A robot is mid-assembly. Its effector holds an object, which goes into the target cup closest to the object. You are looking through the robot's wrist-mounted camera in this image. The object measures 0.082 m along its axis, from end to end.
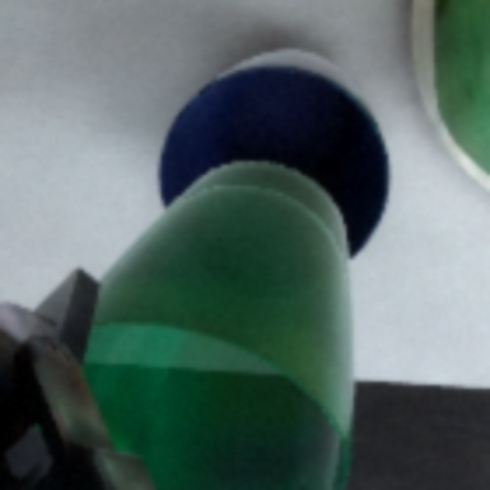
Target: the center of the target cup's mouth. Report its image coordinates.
[272, 185]

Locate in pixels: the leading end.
[262, 232]

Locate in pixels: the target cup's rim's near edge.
[301, 72]

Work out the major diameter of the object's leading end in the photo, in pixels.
169 px

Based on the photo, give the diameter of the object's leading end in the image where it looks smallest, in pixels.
132 px

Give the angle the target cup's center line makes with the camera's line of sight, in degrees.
22°

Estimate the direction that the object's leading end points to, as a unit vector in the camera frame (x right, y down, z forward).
[0.26, -0.73, 0.63]

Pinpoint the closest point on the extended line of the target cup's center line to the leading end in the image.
[259, 232]

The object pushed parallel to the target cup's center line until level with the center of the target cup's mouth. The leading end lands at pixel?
[274, 186]

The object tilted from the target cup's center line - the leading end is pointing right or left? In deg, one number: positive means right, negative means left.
3

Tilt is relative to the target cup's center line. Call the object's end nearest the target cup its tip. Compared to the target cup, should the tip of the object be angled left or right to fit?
Left.

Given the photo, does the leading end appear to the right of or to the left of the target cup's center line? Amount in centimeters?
right, 0.1 cm

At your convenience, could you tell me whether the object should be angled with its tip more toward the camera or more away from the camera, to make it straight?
Away
